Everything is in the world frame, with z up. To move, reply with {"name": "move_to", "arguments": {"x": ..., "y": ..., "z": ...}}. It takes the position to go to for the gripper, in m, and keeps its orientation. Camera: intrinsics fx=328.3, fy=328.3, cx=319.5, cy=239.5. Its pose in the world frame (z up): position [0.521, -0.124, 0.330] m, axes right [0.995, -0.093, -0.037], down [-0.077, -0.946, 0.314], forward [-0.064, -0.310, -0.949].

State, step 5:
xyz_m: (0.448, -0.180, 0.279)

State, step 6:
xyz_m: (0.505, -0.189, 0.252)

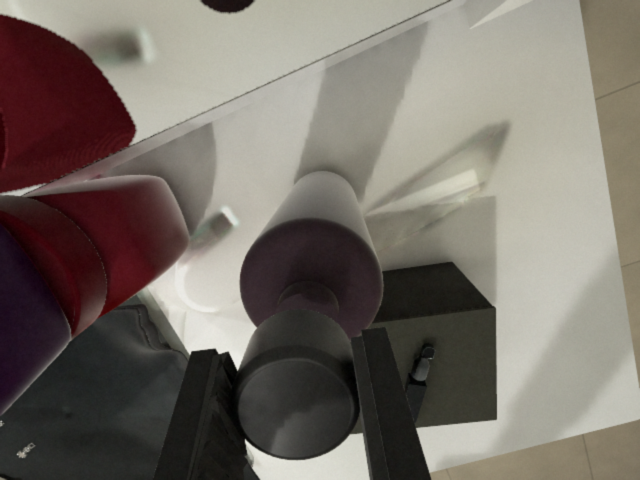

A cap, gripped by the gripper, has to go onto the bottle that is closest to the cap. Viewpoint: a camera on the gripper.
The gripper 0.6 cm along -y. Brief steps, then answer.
Now at (0.505, -0.189, 0.252)
Move by (0.000, -0.006, 0.000)
x: 0.505 + 0.000 = 0.505
y: -0.189 - 0.006 = -0.195
z: 0.252 + 0.000 = 0.252
So: {"name": "move_to", "arguments": {"x": 0.505, "y": -0.195, "z": 0.252}}
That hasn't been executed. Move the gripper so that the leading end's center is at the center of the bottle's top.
{"name": "move_to", "arguments": {"x": 0.505, "y": -0.192, "z": 0.227}}
